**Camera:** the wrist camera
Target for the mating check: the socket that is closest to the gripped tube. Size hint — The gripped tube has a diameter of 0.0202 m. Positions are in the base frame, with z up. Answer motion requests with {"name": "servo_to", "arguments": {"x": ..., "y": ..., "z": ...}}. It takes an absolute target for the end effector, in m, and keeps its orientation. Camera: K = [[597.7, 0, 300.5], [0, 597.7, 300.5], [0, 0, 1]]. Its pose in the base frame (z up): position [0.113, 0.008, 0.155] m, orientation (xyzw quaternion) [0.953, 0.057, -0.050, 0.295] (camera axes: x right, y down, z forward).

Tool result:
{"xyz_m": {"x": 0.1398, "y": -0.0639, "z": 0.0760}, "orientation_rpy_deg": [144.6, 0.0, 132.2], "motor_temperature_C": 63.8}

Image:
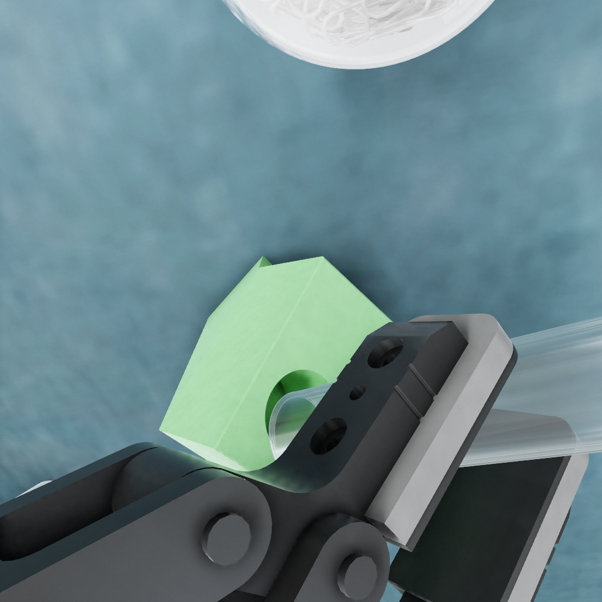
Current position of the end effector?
{"x": 0.1398, "y": -0.0639, "z": 0.0760}

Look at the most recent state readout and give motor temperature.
63.8 C

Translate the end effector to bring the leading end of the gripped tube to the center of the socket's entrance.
{"name": "servo_to", "arguments": {"x": 0.1392, "y": -0.0672, "z": 0.0655}}
